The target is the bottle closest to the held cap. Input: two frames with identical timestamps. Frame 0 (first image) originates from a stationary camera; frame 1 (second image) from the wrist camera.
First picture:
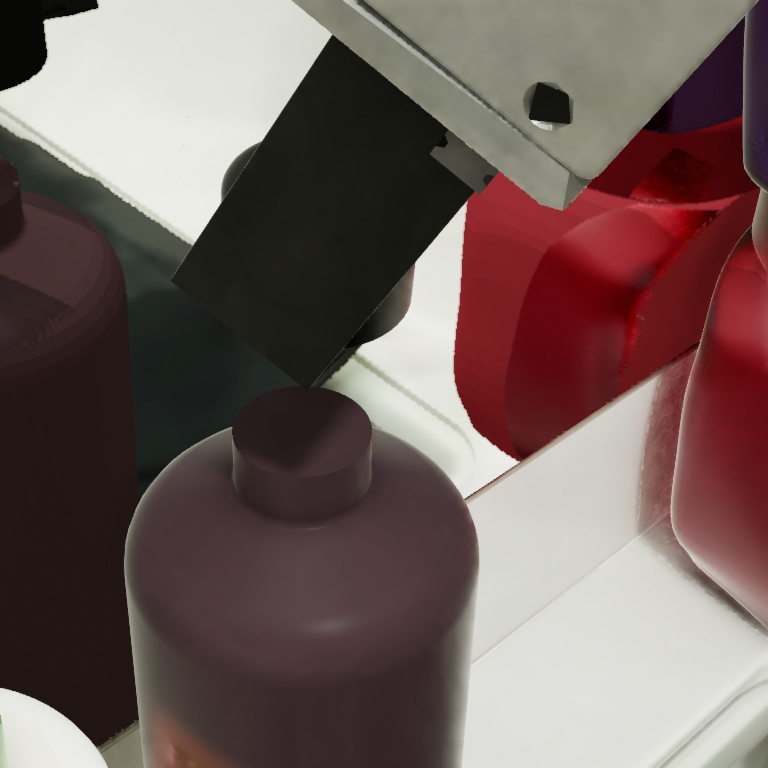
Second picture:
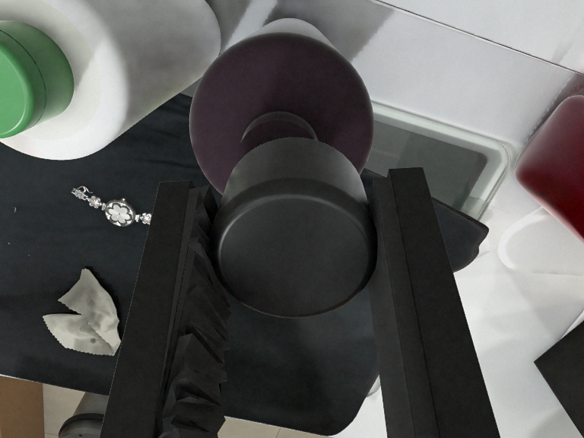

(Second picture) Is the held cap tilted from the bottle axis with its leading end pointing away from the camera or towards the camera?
Towards
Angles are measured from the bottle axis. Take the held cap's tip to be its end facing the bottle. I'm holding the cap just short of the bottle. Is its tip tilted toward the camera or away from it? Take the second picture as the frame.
Toward the camera.
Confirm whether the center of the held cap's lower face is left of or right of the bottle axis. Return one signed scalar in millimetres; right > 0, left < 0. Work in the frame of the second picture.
5
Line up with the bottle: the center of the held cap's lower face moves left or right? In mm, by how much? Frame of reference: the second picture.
Left, 5 mm
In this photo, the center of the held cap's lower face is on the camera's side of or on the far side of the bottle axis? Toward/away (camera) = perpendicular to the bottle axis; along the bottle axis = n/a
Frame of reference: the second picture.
Camera's side
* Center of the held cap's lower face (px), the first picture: [315, 289]
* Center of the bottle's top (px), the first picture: [302, 429]
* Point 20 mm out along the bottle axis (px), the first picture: [302, 344]
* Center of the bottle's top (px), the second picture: [278, 162]
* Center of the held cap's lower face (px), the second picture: [294, 203]
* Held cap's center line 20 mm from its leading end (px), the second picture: [293, 251]
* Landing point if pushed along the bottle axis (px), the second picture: [295, 161]
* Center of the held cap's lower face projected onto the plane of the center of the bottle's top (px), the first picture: [314, 413]
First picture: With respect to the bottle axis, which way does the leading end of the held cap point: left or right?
Left
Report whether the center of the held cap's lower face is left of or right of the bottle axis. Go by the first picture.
Right
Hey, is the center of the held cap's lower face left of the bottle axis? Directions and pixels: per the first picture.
No
